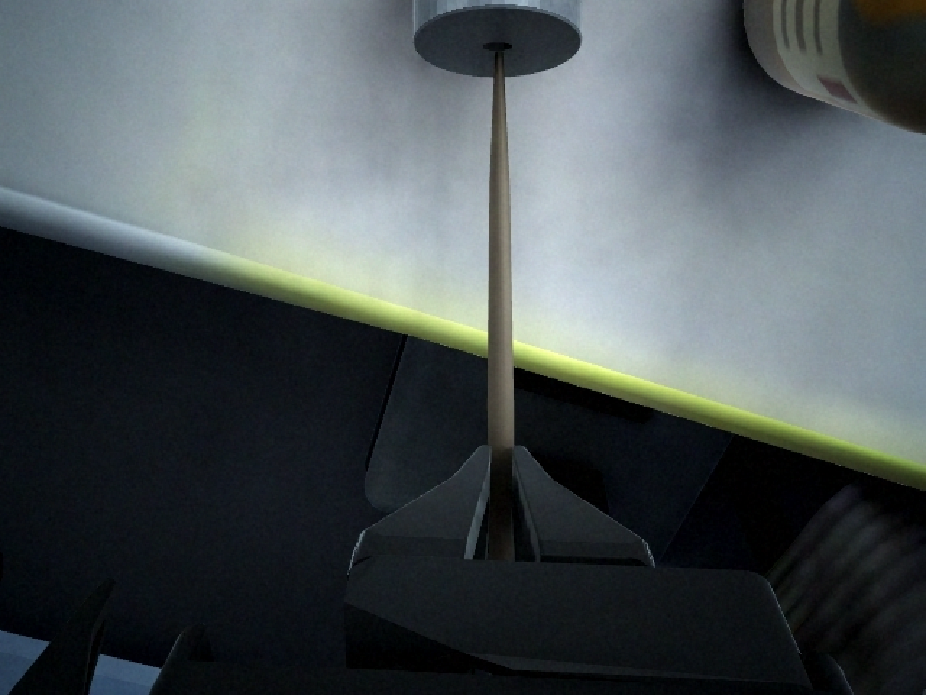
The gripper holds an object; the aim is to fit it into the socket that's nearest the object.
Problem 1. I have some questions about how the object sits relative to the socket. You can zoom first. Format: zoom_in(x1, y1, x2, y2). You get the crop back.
zoom_in(420, 0, 590, 170)
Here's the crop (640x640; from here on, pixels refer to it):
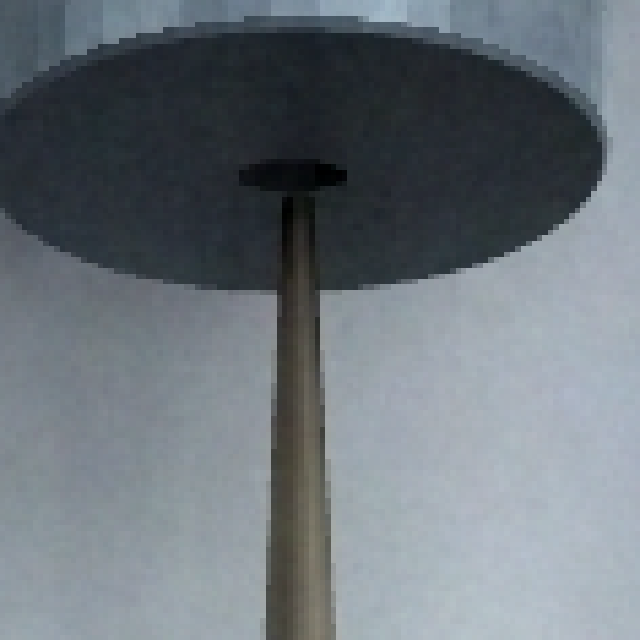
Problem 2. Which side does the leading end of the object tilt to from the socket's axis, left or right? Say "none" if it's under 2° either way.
none
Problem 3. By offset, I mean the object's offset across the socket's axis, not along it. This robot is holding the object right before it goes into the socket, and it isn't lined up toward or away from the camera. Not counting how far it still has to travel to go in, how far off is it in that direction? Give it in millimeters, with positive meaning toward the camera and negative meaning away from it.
-2.9 mm
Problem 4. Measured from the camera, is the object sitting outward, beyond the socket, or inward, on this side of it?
Outward
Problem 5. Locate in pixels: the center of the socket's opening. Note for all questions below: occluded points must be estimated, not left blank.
[291, 176]
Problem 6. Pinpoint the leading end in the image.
[297, 201]
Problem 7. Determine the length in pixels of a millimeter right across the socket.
14.2
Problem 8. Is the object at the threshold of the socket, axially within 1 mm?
Yes
